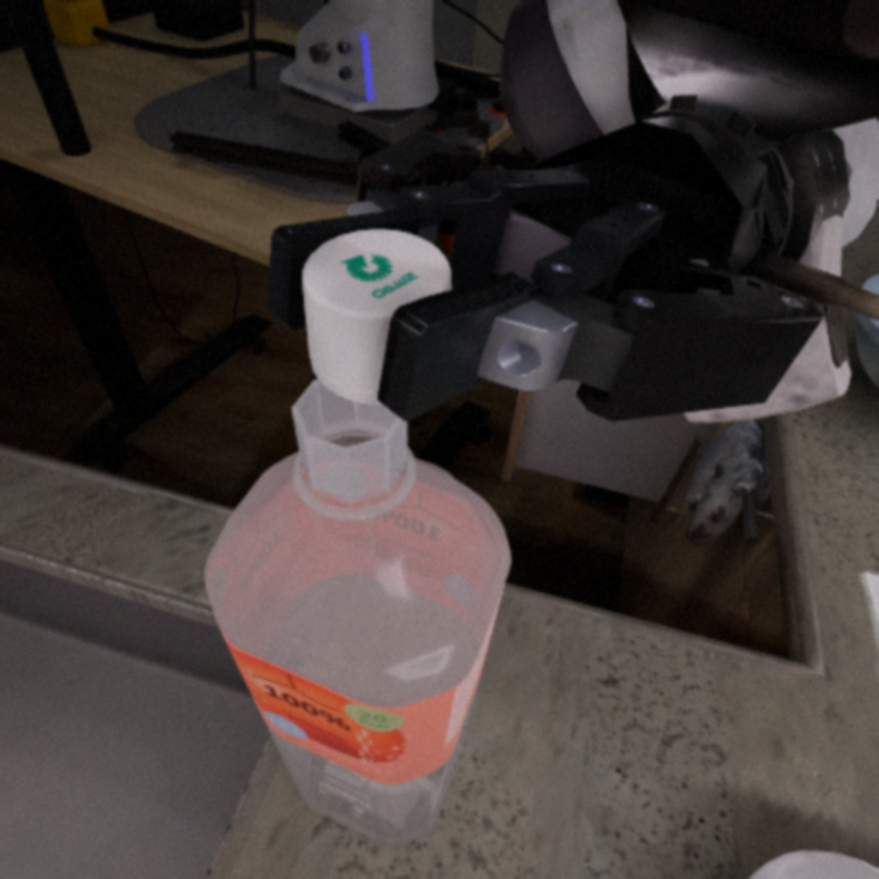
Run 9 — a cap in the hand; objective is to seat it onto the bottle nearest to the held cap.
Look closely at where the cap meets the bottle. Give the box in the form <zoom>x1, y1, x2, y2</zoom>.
<zoom>240, 220, 520, 500</zoom>
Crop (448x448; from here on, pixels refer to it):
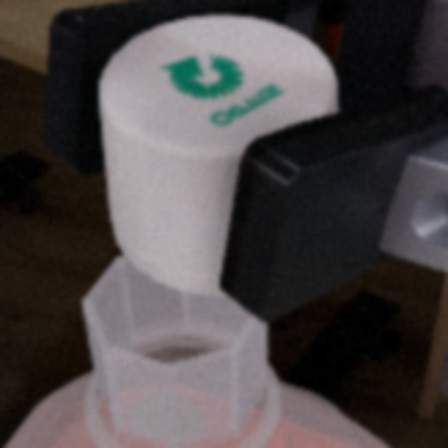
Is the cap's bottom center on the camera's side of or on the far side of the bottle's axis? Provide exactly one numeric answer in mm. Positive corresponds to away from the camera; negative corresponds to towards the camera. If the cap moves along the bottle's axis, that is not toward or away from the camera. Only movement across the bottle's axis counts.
+4.6
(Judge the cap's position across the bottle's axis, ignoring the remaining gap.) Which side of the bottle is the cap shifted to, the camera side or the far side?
The far side, 4.6 mm.
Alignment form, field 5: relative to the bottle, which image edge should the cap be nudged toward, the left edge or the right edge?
Left edge
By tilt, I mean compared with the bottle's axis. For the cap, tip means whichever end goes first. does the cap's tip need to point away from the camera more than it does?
no
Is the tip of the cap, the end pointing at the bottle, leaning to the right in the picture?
Yes
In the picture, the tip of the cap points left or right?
right
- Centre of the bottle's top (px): [175, 302]
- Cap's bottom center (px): [228, 214]
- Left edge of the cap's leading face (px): [112, 221]
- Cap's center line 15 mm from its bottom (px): [222, 129]
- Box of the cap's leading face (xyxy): [113, 142, 341, 297]
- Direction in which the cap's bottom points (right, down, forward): [-0.02, 0.63, 0.77]
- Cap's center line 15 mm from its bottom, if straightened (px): [226, 126]
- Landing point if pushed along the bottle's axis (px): [229, 278]
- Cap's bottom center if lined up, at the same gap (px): [170, 237]
